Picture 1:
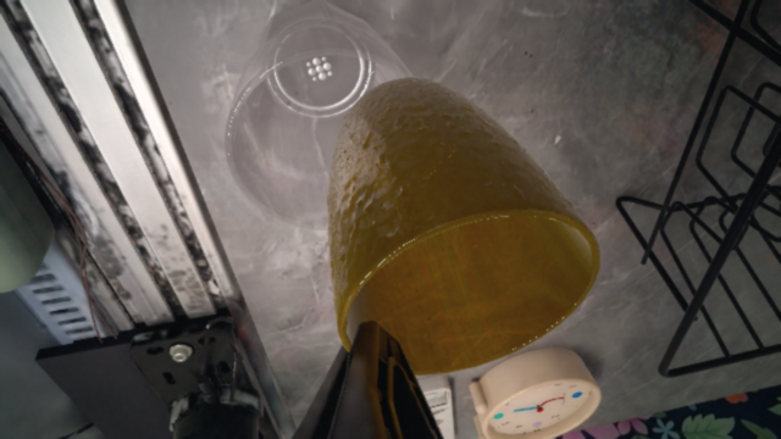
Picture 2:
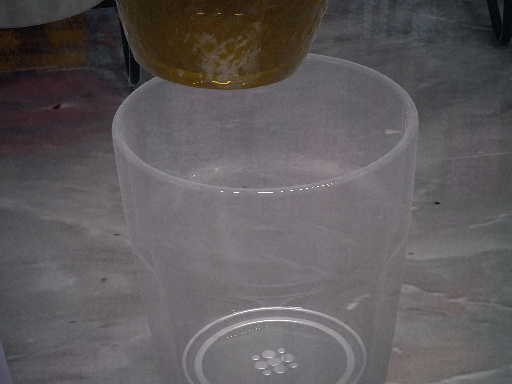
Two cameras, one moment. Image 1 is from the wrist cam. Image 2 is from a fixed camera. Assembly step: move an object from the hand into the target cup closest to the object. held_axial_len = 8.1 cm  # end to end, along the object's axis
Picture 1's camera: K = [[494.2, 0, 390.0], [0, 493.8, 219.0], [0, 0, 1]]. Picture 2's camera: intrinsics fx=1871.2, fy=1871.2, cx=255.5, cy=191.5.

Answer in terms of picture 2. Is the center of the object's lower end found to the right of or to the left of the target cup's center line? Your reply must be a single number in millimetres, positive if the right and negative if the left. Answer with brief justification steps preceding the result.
Leading end at [218, 56], target cup at [264, 116]
Gap along the axis ≈ 6.9 mm
Pushed straight in, it lands at [219, 78]
Its miss has a component of 43.7 px to the left
Scale that way ≈ 3.59 px/mm
Offset = 43.7 / 3.59 = 12.2 mm
Final answer: -12.2
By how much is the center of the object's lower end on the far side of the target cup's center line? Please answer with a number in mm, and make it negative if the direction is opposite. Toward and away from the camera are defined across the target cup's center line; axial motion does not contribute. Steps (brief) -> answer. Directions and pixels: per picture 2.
Picture 2: leading end at [218, 56], target cup at [264, 116]
Picture 1: leading end at [402, 133], target cup at [335, 152]
Let g be the gap along the axis, d the offset away from picture 2's camera, and s the offset to the right in picture 2
s ≈ -12.2 mm
In picture 2 it looks 17.4 mm out along the axis: 0.89 g + 0.46 d + 0.01 s = 17.4
In picture 1 it looks 26.5 mm across the axis (right is positive): 0.98 d - 0.18 s = 26.5
Solving: g = 6.9 mm, d = 24.8 mm
Final answer: 24.8
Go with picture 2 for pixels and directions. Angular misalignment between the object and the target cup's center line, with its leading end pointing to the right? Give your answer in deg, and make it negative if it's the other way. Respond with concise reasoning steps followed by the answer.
Leading end at [218, 56]
10 mm back along its center line: [219, 23]
If it were straight, that would be at [216, 24]
The difference has a component of 3.4 px to the right
At about 3.58 px/mm, that's 3.4 / 3.58 = 0.9 mm
Its rear end leans asin(0.9 / 10) = 5° that way, so its leading end points to the left
Final answer: -5
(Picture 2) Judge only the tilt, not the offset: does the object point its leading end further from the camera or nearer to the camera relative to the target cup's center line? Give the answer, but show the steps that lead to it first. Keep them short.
Leading end at [218, 56]
10 mm back along its center line: [219, 23]
If it were straight, that would be at [216, 24]
The difference has a component of 0.7 px further from the camera
At about 1.49 px/mm, that's 0.7 / 1.49 = 0.5 mm
Its rear end leans asin(0.5 / 10) = 3° that way, so its leading end points nearer to the camera
Final answer: Nearer
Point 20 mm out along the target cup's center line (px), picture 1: [340, 181]
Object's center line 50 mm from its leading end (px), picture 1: [439, 226]
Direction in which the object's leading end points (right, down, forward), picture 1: [-0.22, -0.70, 0.68]
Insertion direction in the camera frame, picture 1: [-0.18, -0.63, 0.75]
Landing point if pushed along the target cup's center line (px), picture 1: [399, 124]
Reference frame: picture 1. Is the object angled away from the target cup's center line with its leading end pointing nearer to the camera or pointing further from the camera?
Nearer
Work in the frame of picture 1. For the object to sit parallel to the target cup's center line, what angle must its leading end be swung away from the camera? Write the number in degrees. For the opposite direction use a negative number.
6
